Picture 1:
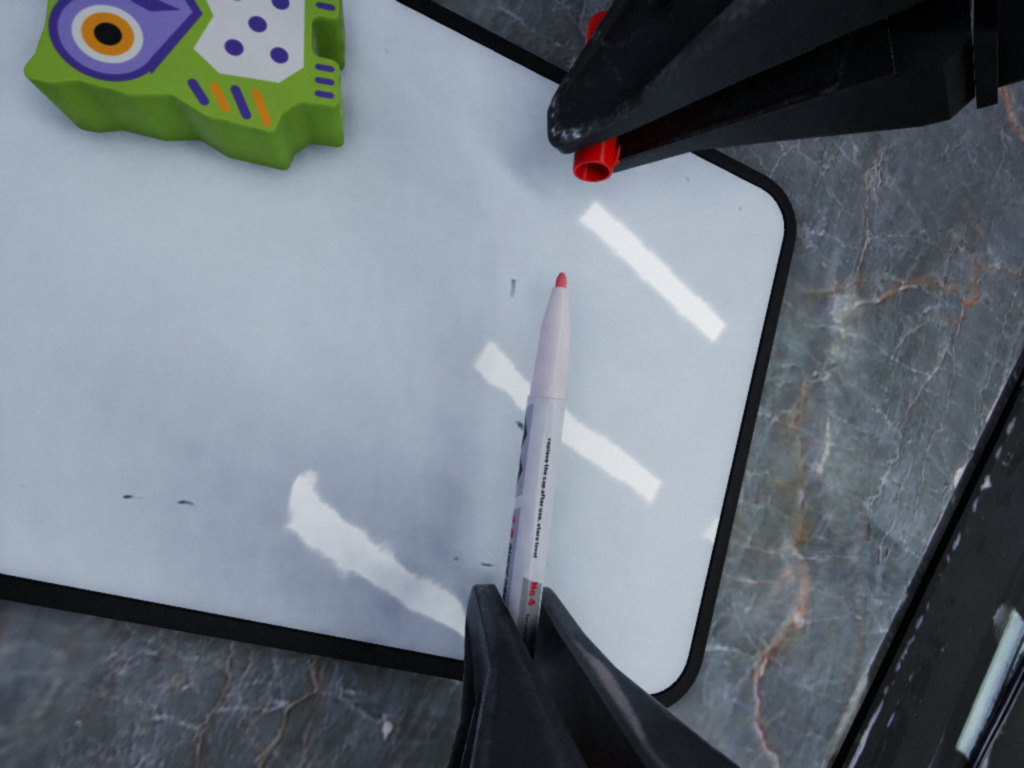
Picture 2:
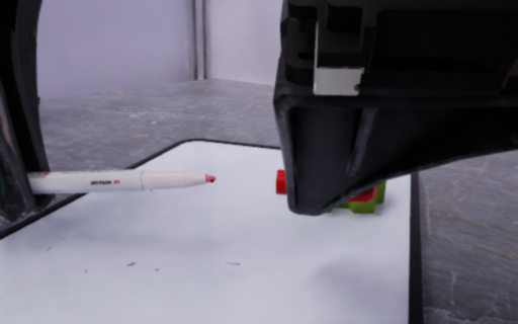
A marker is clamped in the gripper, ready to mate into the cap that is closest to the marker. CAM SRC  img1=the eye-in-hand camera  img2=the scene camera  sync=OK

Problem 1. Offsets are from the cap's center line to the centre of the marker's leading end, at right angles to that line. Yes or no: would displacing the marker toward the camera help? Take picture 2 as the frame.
Yes
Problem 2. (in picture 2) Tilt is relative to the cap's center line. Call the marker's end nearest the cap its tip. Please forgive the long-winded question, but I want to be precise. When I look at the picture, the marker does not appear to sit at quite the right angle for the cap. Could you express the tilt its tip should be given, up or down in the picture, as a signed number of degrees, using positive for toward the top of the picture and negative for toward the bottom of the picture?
-4°
